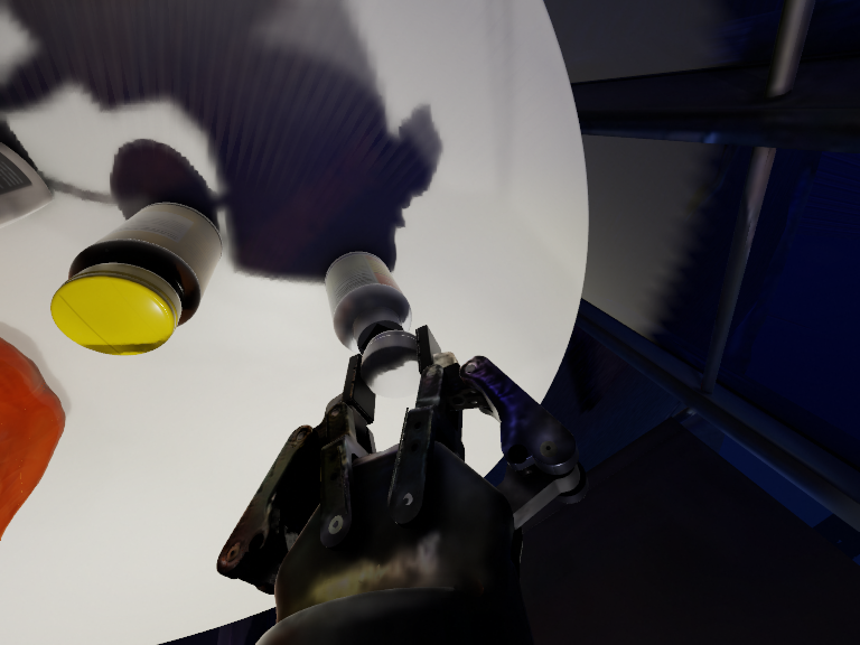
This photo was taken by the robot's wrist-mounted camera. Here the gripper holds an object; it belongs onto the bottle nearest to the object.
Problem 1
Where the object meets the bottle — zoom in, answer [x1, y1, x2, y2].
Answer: [320, 280, 450, 410]
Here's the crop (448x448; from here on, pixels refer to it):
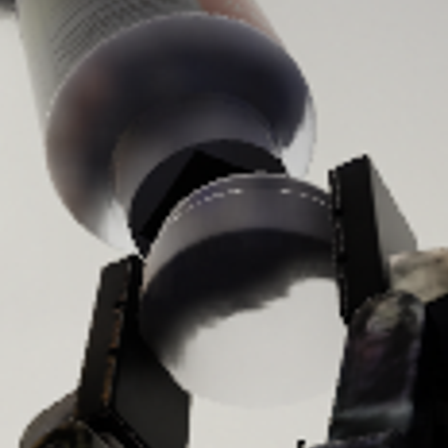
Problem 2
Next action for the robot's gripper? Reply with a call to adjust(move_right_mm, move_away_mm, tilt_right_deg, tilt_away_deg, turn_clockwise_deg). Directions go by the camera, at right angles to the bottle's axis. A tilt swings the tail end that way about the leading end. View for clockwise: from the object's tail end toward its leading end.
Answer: adjust(-4.7, 1.4, 15, 4, 0)
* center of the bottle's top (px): (213, 211)
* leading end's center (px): (261, 258)
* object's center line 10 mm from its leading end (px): (261, 296)
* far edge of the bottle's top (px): (238, 270)
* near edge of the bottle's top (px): (185, 146)
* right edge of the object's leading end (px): (361, 233)
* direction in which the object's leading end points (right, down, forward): [-0.08, -0.54, 0.83]
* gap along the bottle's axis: 19.5 mm
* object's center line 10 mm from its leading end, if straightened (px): (276, 294)
